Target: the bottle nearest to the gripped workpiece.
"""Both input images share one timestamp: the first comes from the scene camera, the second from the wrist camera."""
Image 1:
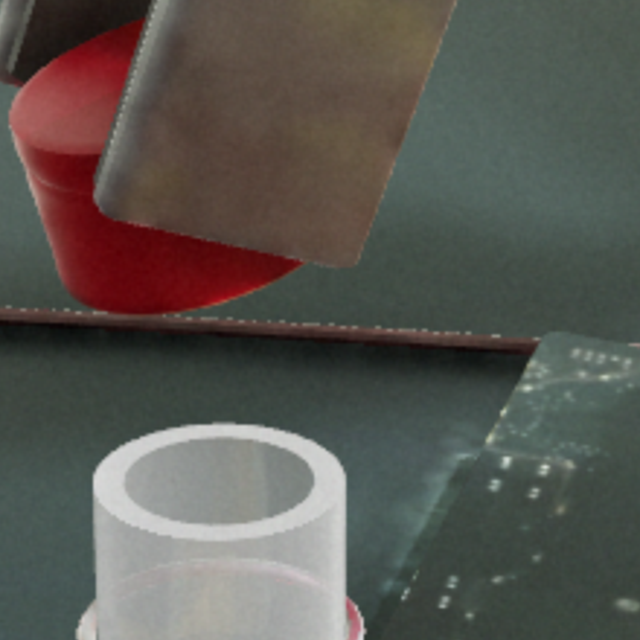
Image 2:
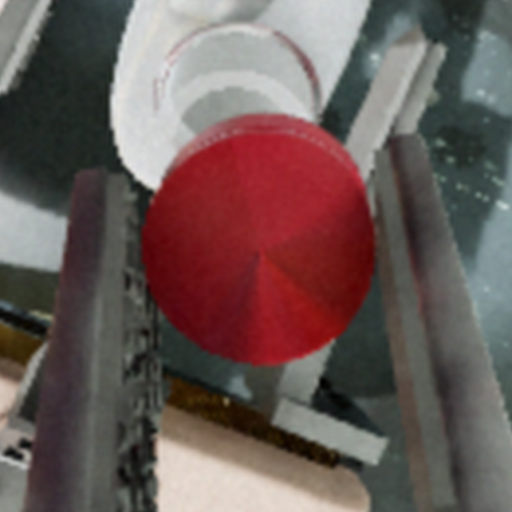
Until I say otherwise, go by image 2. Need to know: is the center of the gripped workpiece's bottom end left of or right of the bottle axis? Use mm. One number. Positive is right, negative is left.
+5
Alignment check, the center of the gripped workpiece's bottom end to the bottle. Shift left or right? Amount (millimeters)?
left, 5 mm
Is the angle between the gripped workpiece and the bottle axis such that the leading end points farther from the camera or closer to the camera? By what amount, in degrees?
farther, 16°
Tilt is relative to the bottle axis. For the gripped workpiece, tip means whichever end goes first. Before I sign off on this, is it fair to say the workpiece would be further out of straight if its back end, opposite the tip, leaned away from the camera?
No
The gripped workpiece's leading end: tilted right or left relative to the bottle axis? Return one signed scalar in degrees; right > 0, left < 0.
+2
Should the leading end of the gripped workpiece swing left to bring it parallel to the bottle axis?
yes
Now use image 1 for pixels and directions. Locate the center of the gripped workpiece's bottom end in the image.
(209, 231)
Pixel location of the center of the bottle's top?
(219, 480)
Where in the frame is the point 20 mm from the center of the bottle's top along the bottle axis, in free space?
(217, 297)
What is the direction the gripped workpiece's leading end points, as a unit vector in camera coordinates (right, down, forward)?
[0.25, 0.84, 0.49]
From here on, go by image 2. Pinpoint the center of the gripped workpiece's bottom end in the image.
(264, 220)
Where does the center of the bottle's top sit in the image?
(235, 143)
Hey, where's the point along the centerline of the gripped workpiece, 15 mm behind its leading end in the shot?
(261, 245)
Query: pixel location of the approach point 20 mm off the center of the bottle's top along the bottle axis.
(230, 202)
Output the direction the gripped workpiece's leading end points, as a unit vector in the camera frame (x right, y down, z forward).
[-0.06, -0.11, 0.99]
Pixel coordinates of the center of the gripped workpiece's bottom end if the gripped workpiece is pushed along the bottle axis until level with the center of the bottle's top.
(265, 145)
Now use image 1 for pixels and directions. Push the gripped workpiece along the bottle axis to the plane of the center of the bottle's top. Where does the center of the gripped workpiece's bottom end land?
(213, 458)
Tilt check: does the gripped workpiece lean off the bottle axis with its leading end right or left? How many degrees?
right, 16°
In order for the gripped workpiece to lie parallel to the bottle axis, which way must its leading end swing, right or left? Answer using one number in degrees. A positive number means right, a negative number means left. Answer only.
-16
